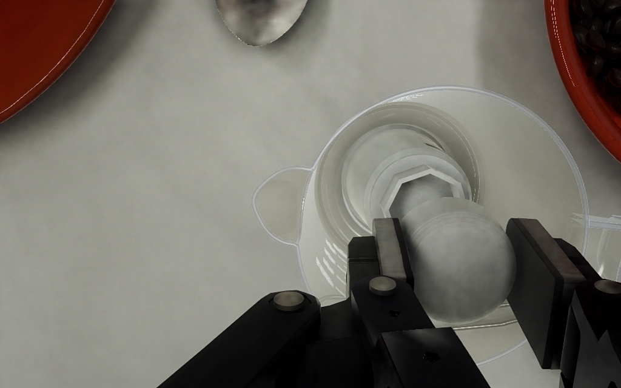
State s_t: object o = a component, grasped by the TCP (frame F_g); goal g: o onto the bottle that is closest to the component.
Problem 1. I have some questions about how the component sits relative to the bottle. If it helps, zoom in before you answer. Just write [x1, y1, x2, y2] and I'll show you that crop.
[270, 110, 530, 370]
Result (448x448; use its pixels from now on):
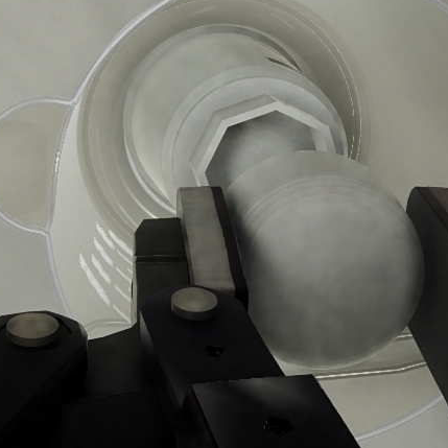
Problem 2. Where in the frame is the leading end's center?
[306, 252]
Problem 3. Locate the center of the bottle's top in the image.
[270, 175]
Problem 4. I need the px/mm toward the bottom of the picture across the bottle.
5.5
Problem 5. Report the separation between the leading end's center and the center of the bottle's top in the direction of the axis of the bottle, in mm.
25.3 mm
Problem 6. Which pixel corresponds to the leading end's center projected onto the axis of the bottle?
[301, 208]
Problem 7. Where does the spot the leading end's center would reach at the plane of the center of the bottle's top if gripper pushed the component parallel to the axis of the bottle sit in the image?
[275, 214]
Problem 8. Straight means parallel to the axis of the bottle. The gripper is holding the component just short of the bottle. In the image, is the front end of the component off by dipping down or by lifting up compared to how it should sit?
down
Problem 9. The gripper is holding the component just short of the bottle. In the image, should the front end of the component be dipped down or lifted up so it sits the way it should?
up
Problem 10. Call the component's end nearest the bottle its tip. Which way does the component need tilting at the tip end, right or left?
Left
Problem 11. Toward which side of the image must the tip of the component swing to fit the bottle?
Left
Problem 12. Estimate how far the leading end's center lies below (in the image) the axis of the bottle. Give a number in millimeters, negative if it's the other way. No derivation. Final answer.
7.0
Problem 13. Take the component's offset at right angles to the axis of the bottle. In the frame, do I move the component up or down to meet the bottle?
up
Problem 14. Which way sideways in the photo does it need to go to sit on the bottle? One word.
left
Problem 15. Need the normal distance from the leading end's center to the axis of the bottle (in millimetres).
7.1 mm
